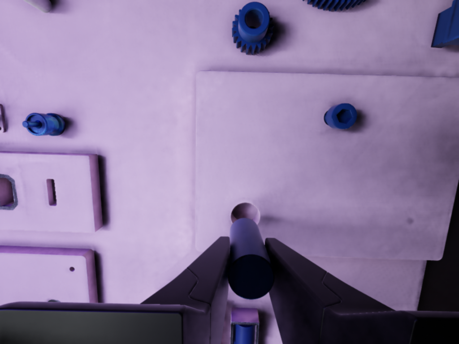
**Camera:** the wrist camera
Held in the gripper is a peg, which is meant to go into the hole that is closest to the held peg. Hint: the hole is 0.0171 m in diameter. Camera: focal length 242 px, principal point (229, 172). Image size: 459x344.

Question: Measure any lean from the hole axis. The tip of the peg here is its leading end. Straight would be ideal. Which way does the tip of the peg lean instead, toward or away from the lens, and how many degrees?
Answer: Away from the lens, 7°
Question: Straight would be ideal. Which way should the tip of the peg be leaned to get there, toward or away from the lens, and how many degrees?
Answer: Toward the lens, 7°
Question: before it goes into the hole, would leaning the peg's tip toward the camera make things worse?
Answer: no
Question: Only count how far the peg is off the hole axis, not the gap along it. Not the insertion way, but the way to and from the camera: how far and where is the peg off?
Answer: 3.2 mm too far from the camera
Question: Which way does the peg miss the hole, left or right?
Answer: left
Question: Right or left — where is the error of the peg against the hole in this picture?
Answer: Left
